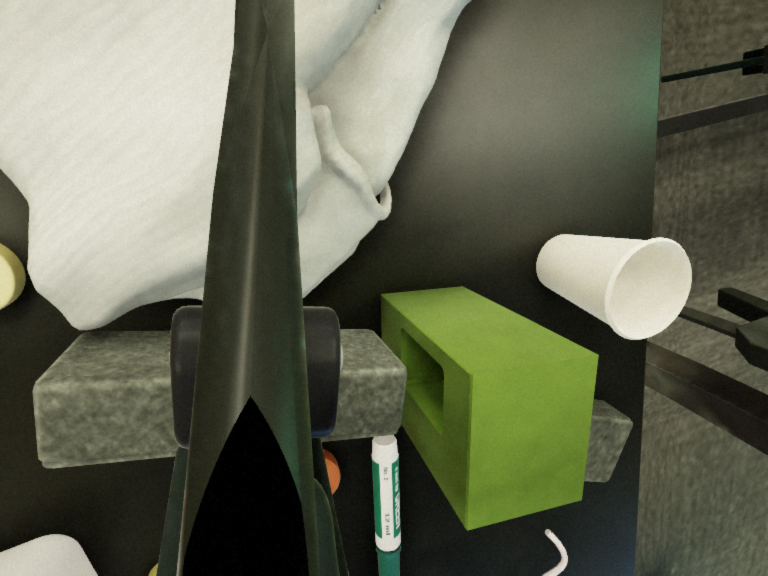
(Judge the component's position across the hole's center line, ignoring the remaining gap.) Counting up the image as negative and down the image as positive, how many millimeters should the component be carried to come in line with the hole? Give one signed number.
+2 mm

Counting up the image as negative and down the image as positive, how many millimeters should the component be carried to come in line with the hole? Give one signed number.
+2 mm

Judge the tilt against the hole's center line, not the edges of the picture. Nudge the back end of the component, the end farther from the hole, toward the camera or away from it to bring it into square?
Away from it

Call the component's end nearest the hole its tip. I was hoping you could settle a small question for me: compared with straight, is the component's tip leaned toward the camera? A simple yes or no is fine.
No

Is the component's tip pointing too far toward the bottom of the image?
Yes
